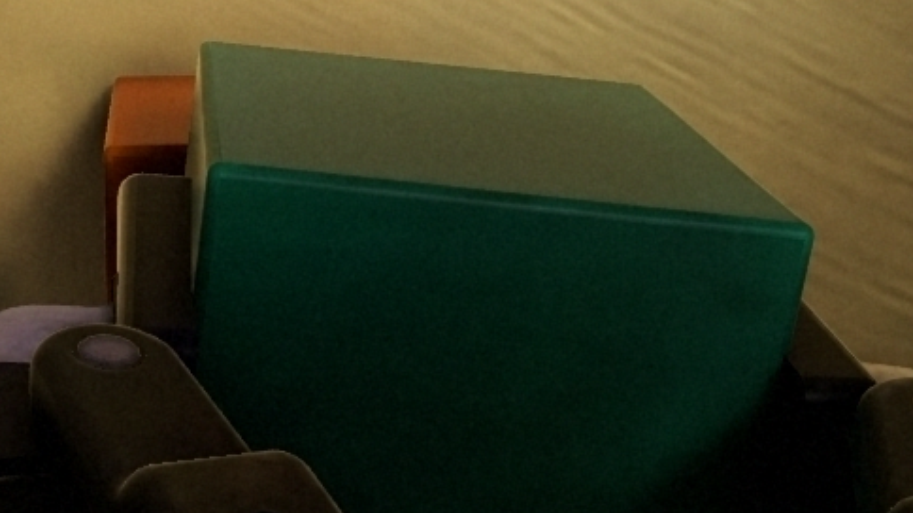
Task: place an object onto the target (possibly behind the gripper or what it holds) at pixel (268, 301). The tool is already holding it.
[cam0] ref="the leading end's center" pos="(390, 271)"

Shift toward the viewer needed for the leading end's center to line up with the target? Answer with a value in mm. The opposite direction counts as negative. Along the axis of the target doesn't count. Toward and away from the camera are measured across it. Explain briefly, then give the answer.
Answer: Leading end at (390, 271), target at (268, 301)
Gap along the axis ≈ 3.1 mm
Pushed straight on, it lands at (386, 263)
Its miss has a component of 8.8 px toward the viewer
Scale that way ≈ 7.98 px/mm
Offset = 8.8 / 7.98 = 1.1 mm
Final answer: -1.1

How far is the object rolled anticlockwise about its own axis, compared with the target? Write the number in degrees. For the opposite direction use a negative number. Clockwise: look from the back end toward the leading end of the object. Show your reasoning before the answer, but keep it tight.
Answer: Across its leading end, its midline runs from (175, 249) to (606, 294)
Matched to the target, that would run from (174, 273) to (609, 270)
So it's rolled about 7° clockwise
Final answer: -7

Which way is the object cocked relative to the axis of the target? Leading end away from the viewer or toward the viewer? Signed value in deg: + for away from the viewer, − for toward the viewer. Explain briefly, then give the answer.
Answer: Leading end at (390, 271)
50 mm back along its center line: (469, 470)
If it were straight, that would be at (464, 462)
The difference has a component of 8.8 px away from the viewer
At about 10.74 px/mm, that's 8.8 / 10.74 = 0.8 mm
Its back end leans asin(0.8 / 50) = 1° that way, so its leading end points toward the viewer
Final answer: -1
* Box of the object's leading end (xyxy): [153, 37, 646, 491]
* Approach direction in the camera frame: [0.06, -0.24, 0.97]
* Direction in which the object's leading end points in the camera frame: [0.05, -0.26, 0.97]
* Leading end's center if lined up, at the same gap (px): (269, 311)
